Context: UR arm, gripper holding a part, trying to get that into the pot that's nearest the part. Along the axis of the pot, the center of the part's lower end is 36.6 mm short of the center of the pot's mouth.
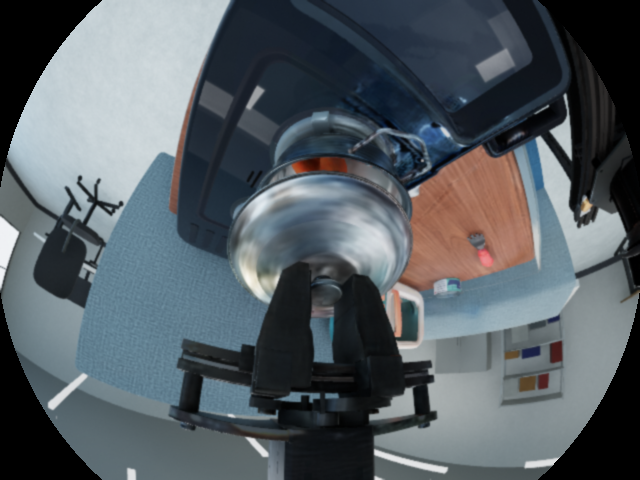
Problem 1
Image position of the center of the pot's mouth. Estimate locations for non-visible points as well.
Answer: (332, 216)

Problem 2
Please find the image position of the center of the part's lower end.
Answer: (321, 260)

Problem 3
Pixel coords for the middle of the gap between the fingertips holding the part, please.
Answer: (324, 281)

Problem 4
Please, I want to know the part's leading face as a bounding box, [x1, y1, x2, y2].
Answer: [228, 169, 411, 313]

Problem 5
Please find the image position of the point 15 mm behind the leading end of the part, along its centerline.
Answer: (323, 282)

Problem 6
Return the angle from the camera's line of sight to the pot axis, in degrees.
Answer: 56

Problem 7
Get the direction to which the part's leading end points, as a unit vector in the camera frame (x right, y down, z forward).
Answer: [-0.05, -0.60, 0.80]

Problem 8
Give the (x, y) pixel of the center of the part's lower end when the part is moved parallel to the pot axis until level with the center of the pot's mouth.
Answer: (328, 203)

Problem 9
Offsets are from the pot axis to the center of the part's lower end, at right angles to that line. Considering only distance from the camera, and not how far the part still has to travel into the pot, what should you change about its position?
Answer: Move it farther from the camera

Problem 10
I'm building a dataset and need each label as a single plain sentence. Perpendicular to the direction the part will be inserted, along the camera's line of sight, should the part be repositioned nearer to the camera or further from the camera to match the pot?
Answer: It should be repositioned further from the camera.

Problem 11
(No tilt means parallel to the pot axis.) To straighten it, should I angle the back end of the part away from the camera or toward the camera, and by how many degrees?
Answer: Away from the camera, 25 degrees

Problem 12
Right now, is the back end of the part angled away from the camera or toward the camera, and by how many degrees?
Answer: Toward the camera, 25 degrees

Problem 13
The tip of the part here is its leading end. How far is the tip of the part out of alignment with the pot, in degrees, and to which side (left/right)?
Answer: 8 degrees, left

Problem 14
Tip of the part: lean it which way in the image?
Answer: Right
